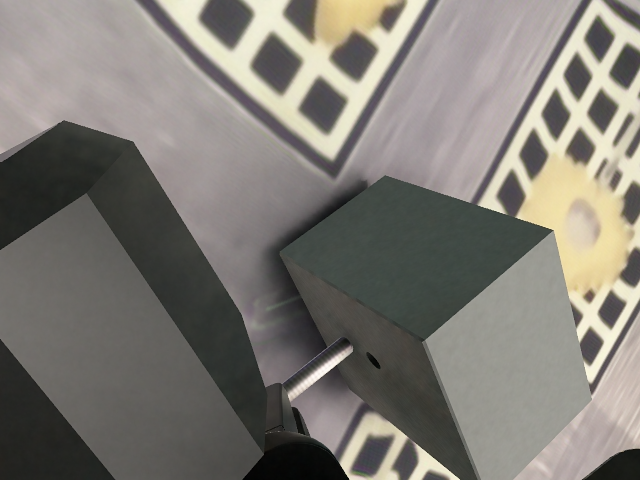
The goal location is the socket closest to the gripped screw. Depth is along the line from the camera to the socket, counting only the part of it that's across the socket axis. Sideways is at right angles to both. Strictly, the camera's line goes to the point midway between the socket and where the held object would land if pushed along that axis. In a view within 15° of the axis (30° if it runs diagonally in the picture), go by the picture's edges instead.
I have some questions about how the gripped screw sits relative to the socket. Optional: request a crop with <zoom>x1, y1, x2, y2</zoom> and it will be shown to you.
<zoom>270, 270, 410, 410</zoom>
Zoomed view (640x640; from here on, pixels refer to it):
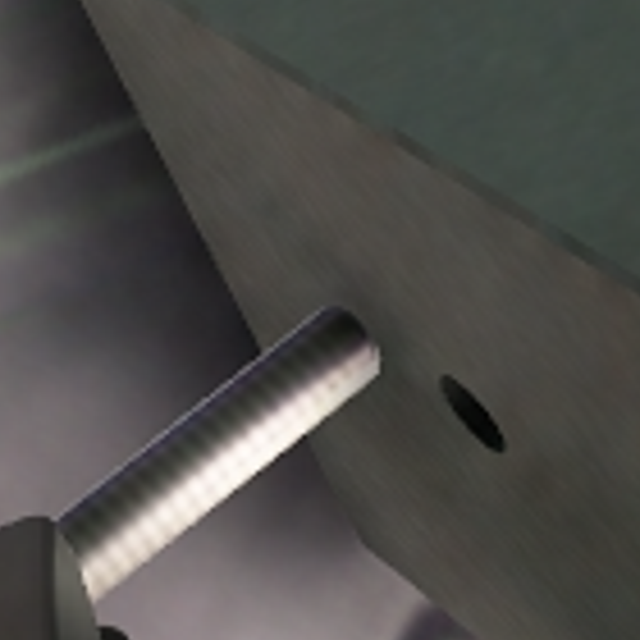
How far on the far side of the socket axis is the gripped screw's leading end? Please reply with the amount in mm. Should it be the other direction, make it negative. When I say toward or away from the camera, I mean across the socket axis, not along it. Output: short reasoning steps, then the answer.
Leading end at [359, 333], socket at [472, 414]
Gap along the axis ≈ 1.4 mm
Pushed straight in, it lands at [376, 319]
Its miss has a component of 15.4 px to the far side
Scale that way ≈ 4.17 px/mm
Offset = 15.4 / 4.17 = 3.7 mm
Answer: 3.7
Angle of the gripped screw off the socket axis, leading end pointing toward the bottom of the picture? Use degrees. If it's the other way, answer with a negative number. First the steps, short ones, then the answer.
Leading end at [359, 333]
20 mm back along its center line: [112, 530]
If it were straight, that would be at [114, 532]
The difference has a component of 3.6 px toward the top of the picture
At about 16.45 px/mm, that's 3.6 / 16.45 = 0.2 mm
Its tail end leans asin(0.2 / 20) = 1° that way, so its leading end points toward the bottom of the picture
Answer: 1
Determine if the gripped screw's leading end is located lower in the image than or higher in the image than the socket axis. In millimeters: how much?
8.3 mm higher
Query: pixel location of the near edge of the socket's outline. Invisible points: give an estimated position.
[483, 406]
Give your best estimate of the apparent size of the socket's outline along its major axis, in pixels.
99
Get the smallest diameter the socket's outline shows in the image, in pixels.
26
